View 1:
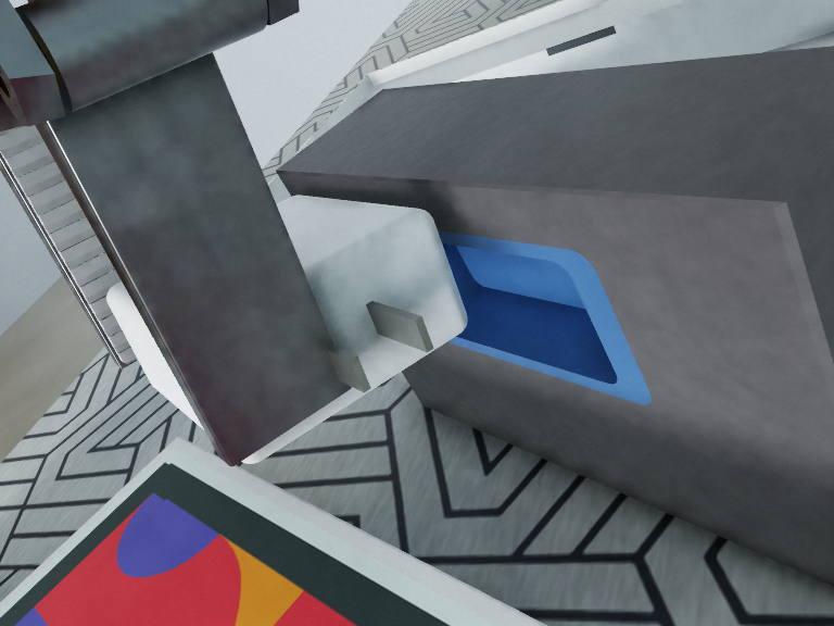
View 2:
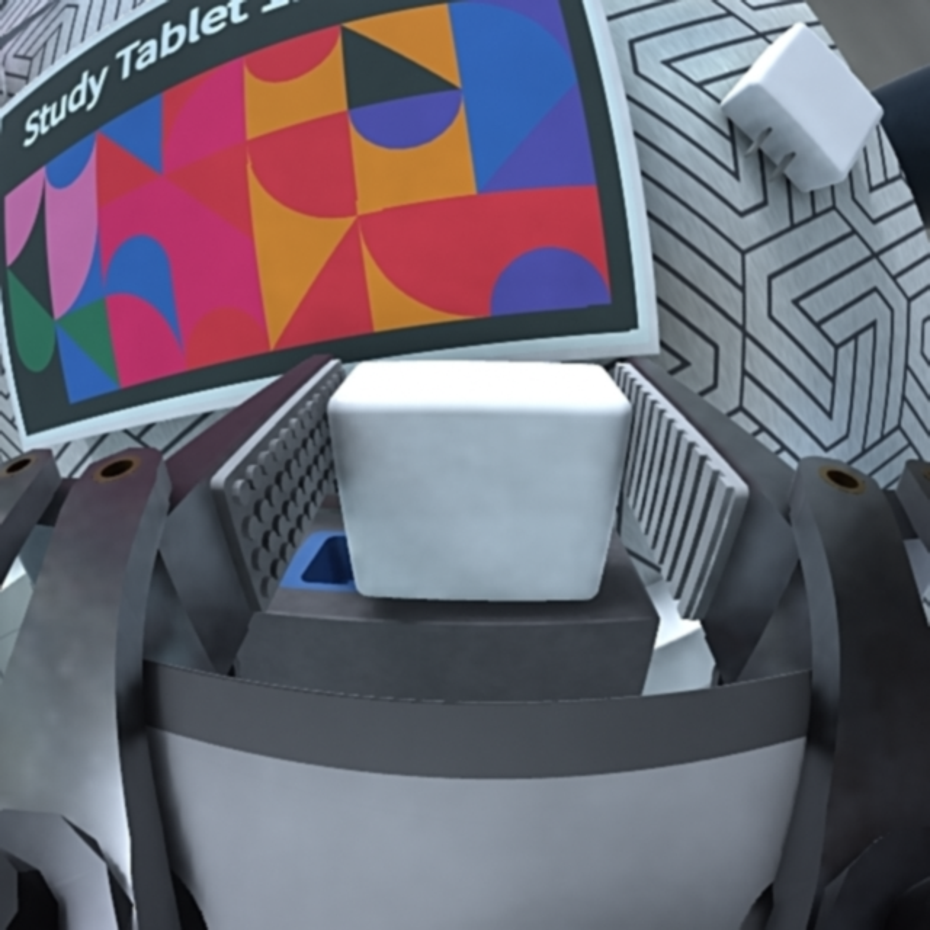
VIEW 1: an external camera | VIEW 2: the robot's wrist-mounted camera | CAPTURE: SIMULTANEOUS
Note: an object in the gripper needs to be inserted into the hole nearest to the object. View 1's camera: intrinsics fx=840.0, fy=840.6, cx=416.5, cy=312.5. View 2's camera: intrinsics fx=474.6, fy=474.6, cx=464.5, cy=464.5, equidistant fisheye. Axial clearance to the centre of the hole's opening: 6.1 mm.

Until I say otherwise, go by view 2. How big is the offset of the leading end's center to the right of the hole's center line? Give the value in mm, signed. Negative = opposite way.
17.5
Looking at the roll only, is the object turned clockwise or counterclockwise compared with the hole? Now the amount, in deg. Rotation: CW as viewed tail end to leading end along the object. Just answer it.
Counterclockwise, 1°
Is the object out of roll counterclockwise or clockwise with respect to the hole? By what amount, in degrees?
Counterclockwise, 1°
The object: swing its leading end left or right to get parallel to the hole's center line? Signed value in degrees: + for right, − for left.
1
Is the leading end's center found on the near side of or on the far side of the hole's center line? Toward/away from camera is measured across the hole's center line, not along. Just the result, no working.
Near side
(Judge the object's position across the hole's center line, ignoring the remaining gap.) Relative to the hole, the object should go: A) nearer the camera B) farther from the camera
B
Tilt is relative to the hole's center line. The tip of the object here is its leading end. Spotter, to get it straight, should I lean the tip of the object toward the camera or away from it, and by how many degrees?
Toward the camera, 11°
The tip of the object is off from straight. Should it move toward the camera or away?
toward
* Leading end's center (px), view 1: (379, 252)
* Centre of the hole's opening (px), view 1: (485, 301)
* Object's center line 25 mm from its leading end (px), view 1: (279, 307)
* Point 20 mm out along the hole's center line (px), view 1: (417, 365)
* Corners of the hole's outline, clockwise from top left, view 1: (373, 232), (564, 263), (622, 387), (430, 328)
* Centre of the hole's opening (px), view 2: (412, 560)
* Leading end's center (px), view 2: (477, 569)
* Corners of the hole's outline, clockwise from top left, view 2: (328, 535), (515, 537), (519, 588), (297, 581)
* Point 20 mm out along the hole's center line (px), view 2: (407, 496)
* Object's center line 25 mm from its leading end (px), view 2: (478, 485)
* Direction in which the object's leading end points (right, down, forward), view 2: [0.00, 0.88, 0.48]
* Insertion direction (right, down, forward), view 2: [0.03, 0.95, 0.31]
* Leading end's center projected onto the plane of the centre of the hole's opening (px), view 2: (477, 589)
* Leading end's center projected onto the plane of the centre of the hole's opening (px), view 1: (399, 234)
